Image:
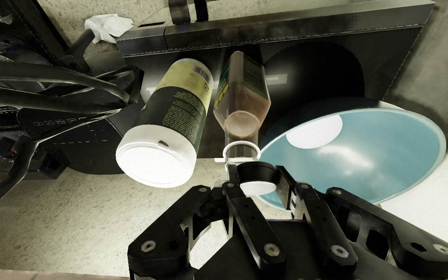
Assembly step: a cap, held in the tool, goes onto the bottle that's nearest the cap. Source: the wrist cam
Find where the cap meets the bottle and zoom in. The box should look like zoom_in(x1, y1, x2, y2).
zoom_in(200, 130, 300, 230)
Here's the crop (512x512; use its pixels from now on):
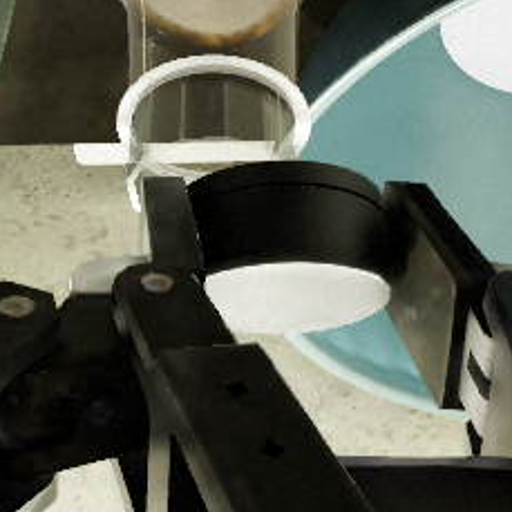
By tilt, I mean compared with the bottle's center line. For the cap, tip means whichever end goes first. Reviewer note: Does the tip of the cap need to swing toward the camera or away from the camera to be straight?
The tip needs to swing 11° away from the camera.
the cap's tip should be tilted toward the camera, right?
no
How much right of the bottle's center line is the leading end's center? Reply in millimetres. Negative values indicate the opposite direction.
11.6
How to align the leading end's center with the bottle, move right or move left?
left
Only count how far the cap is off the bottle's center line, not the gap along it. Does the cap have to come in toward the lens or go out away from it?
out
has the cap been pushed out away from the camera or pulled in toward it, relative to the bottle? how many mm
pulled in toward the camera, 3.1 mm
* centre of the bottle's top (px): (211, 191)
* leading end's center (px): (274, 206)
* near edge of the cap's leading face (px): (277, 156)
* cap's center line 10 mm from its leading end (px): (279, 257)
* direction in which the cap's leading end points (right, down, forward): [0.00, -0.82, 0.57]
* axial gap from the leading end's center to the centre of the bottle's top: 5.8 mm
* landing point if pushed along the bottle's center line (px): (273, 181)
